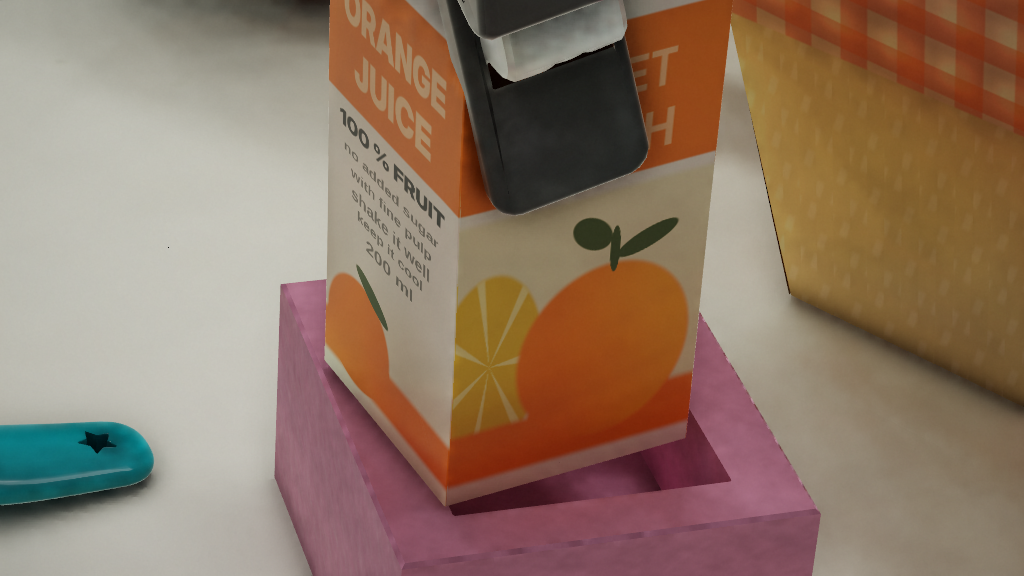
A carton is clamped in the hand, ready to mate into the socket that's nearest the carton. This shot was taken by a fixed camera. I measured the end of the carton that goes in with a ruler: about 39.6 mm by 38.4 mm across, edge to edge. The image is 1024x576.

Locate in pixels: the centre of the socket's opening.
(550, 416)

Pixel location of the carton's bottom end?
(503, 398)

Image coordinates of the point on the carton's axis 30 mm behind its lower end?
(516, 227)

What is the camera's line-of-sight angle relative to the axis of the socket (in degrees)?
54 degrees

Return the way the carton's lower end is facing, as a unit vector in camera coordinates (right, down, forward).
[-0.06, 0.82, 0.57]

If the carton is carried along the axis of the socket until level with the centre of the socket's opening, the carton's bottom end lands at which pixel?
(502, 404)

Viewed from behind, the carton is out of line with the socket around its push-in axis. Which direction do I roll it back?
Clockwise

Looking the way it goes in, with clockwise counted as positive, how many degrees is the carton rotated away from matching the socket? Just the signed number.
-12

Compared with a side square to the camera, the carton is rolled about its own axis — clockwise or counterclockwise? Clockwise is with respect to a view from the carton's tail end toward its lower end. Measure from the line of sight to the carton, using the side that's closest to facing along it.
Counterclockwise

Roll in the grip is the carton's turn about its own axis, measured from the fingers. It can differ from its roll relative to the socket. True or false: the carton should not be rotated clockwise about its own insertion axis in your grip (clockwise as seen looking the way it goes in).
False

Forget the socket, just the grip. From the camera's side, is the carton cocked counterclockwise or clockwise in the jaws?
counterclockwise

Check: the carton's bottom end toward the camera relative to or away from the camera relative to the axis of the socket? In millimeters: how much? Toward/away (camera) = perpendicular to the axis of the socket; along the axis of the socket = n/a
Away, 2.0 mm

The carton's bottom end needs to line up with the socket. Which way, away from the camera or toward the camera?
Toward

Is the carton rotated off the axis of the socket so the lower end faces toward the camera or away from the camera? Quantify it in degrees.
Away, 2 degrees

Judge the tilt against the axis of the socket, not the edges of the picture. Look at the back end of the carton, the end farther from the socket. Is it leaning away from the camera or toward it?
Toward it
